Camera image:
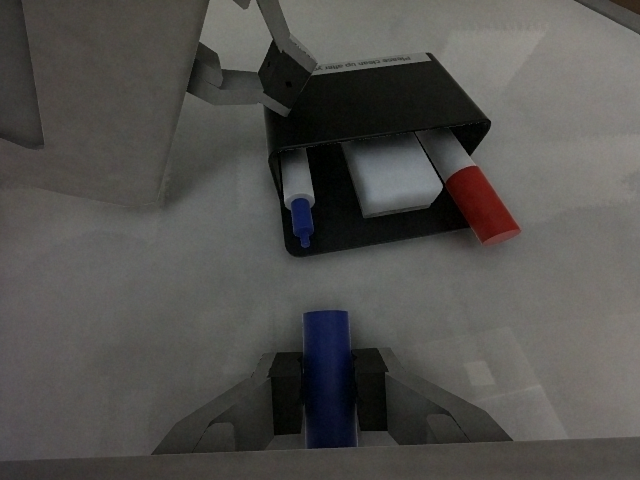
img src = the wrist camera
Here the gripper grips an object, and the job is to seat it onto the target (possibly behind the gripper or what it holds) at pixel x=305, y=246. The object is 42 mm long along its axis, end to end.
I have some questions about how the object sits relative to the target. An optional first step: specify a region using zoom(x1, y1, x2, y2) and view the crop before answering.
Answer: zoom(230, 200, 460, 430)
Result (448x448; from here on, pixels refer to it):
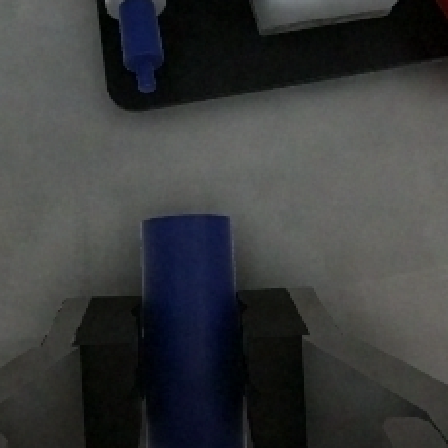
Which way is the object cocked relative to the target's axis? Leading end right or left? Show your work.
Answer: Leading end at [185, 221]
30 mm back along its center line: [194, 396]
If it were straight, that would be at [215, 395]
The difference has a component of 21.5 px left
At about 5.6 px/mm, that's 21.5 / 5.6 = 3.8 mm
Its back end leans asin(3.8 / 30) = 7° that way, so its leading end points right
Final answer: Right
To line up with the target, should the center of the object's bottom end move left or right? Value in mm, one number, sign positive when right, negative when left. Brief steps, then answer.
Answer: Leading end at [185, 221], target at [147, 90]
Gap along the axis ≈ 35.4 mm
Pushed straight on, it lands at [160, 74]
Its miss has a component of 15.3 px right
Scale that way ≈ 3.89 px/mm
Offset = 15.3 / 3.89 = 3.9 mm
Final answer: -3.9
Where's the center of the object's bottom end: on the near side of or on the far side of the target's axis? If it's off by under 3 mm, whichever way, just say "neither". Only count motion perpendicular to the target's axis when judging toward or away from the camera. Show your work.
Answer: Leading end at [185, 221], target at [147, 90]
Gap along the axis ≈ 35.4 mm
Pushed straight on, it lands at [160, 74]
Its miss has a component of 13.1 px to the near side
Scale that way ≈ 1.74 px/mm
Offset = 13.1 / 1.74 = 7.5 mm
Final answer: Near side
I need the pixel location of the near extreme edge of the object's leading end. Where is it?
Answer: [185, 215]
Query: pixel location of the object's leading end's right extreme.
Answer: [230, 219]
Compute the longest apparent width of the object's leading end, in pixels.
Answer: 90
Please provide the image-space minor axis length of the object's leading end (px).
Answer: 11
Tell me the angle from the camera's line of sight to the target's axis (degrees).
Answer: 64
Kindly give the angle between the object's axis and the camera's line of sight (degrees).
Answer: 83
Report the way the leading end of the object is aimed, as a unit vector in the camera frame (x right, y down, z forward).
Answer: [-0.04, -0.90, 0.44]
